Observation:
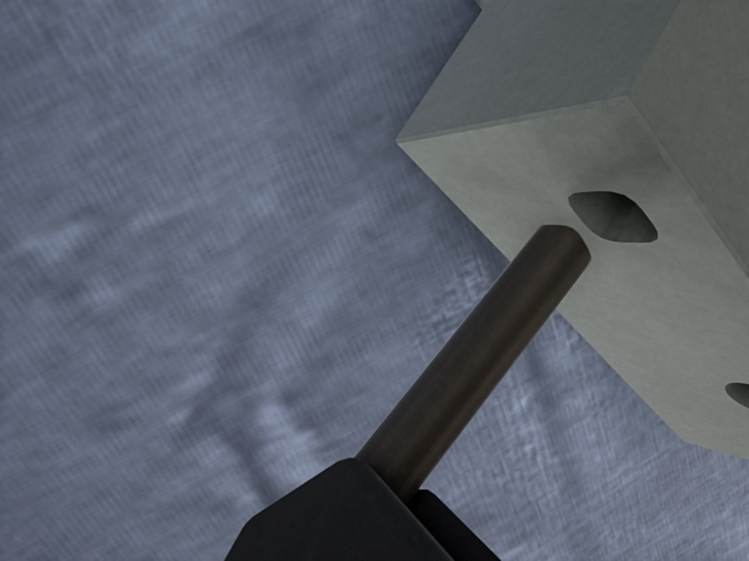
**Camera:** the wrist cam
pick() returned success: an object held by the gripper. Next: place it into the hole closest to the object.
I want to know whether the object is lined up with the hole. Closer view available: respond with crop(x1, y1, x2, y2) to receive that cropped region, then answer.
crop(350, 120, 730, 500)
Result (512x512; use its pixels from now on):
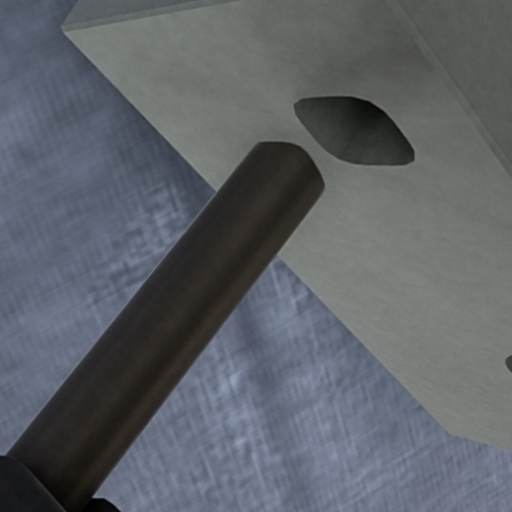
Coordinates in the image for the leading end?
(293, 162)
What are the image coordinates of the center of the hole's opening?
(353, 132)
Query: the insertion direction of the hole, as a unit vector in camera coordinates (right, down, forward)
[0.52, -0.81, 0.28]
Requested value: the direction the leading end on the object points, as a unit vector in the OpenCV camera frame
[0.63, -0.71, 0.32]
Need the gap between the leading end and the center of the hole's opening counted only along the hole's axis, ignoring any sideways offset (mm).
5.4 mm
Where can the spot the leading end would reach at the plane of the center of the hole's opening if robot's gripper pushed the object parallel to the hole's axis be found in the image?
(319, 114)
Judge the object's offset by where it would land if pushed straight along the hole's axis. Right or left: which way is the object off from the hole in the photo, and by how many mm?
Left, 3.3 mm
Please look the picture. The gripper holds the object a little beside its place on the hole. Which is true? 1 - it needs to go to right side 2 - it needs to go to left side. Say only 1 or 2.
1
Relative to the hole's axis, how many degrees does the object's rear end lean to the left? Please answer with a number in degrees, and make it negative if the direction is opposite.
+8
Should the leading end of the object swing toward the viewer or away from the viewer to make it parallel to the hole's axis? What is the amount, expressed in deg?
toward, 5 degrees
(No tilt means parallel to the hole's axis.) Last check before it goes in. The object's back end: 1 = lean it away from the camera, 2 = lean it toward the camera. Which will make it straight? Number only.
1
